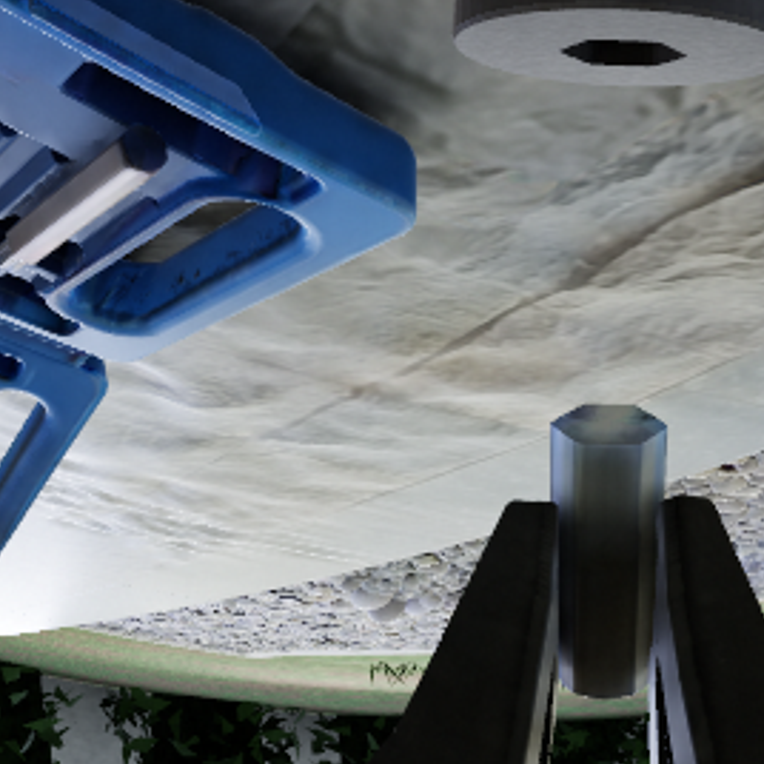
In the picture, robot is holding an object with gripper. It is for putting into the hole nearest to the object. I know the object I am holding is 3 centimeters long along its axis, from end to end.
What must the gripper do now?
Tilt the object's rear end 14° toward the camera, pivoting on its leading end. Move the object 2.0 mm toward the camera. Then push it straight in.
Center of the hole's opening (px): (622, 53)
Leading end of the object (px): (609, 419)
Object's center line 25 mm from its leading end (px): (605, 638)
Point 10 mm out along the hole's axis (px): (619, 157)
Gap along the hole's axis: 34.8 mm
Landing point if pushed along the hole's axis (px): (621, 58)
